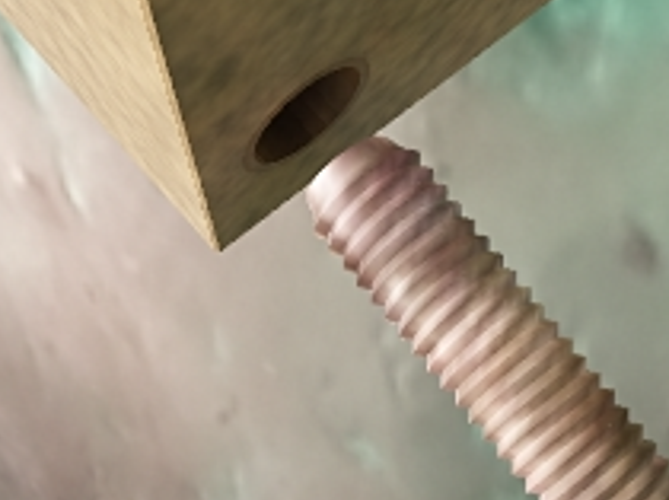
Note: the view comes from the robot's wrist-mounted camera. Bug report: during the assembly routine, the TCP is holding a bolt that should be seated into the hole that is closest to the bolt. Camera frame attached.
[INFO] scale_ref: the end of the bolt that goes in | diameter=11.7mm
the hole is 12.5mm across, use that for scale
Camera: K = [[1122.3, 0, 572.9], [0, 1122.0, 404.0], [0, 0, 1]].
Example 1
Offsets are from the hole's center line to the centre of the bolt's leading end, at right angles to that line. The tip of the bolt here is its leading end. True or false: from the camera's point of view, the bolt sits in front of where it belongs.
True
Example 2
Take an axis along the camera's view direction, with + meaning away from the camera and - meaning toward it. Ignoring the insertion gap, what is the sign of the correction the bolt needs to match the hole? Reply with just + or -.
+
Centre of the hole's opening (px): [307, 116]
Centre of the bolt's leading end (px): [347, 169]
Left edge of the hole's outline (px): [256, 162]
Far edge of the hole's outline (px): [322, 132]
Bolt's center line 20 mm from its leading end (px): [490, 343]
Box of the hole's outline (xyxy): [253, 66, 360, 164]
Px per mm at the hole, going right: 11.0
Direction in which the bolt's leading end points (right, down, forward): [-0.63, -0.77, 0.01]
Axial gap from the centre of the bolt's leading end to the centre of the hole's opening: 7 mm
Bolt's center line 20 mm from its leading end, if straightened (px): [498, 338]
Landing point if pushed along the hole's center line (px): [295, 111]
